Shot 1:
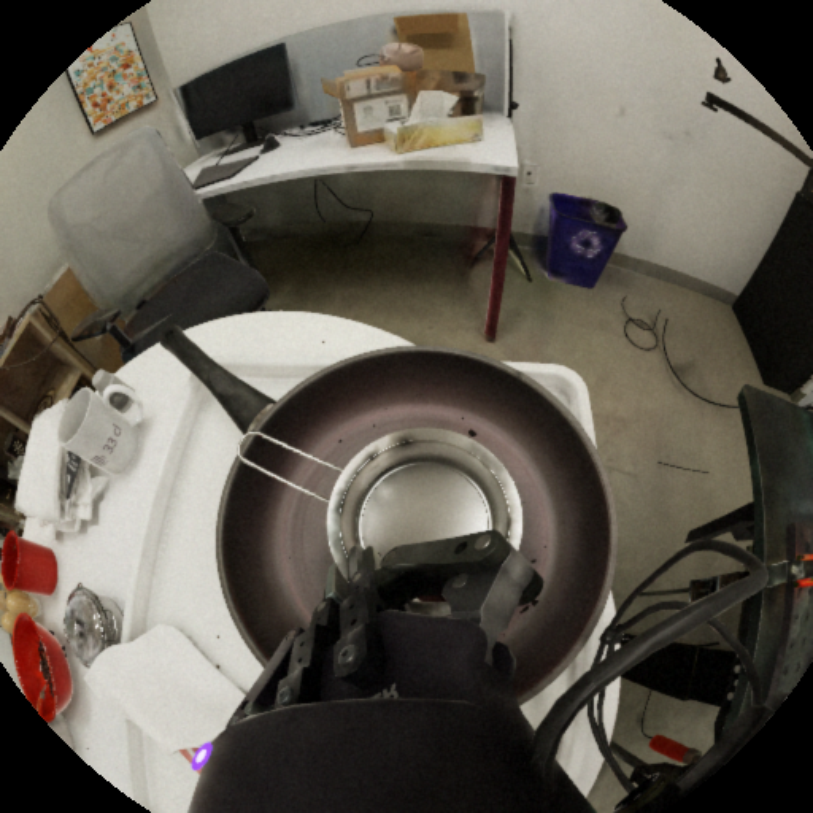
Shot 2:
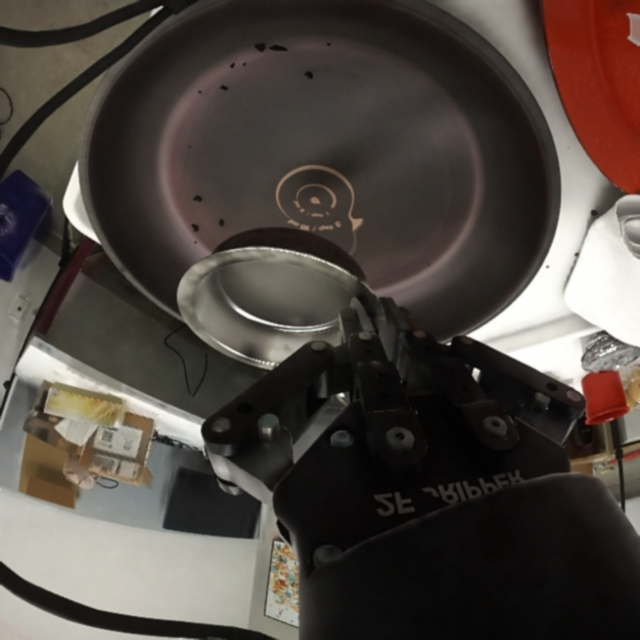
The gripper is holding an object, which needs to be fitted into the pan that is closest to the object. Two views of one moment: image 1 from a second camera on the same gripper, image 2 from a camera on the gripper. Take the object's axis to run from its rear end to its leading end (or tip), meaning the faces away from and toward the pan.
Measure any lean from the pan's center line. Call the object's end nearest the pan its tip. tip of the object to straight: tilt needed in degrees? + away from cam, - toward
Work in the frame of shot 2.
-3°

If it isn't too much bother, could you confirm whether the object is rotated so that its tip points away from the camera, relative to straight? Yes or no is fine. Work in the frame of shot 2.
Yes

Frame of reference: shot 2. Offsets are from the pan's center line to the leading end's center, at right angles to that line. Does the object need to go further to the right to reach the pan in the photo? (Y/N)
Y

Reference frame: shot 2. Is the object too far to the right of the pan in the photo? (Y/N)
N

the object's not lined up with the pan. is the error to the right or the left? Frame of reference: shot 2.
to the left

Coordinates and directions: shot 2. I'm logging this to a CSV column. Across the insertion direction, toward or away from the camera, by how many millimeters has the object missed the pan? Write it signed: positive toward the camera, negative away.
13.7

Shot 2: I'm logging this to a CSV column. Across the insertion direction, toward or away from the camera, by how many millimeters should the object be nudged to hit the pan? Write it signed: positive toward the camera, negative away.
-13.7

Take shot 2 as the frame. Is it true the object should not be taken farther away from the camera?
No
